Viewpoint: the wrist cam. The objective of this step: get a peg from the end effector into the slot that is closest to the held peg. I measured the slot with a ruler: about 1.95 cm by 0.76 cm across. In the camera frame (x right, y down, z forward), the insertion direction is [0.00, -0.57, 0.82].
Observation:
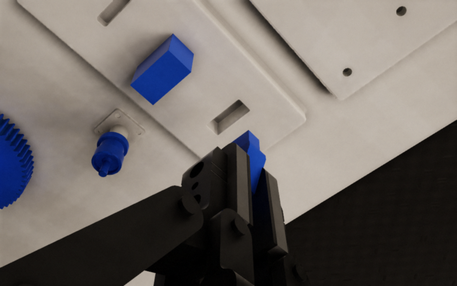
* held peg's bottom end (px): (235, 147)
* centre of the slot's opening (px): (227, 117)
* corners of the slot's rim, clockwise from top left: (205, 125), (238, 99), (250, 110), (217, 135)
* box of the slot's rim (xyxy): [205, 99, 250, 135]
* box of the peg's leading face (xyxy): [213, 129, 259, 165]
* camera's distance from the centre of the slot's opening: 19.7 cm
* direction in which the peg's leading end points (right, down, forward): [0.01, -0.58, 0.81]
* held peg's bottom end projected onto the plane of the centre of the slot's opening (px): (235, 113)
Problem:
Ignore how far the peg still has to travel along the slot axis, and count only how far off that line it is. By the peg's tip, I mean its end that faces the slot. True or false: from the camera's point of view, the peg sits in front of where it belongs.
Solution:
True
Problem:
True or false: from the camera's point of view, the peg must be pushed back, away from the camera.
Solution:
True
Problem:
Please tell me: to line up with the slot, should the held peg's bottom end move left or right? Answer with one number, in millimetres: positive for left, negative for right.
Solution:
3
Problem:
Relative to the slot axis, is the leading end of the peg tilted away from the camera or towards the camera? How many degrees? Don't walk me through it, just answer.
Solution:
towards, 1°
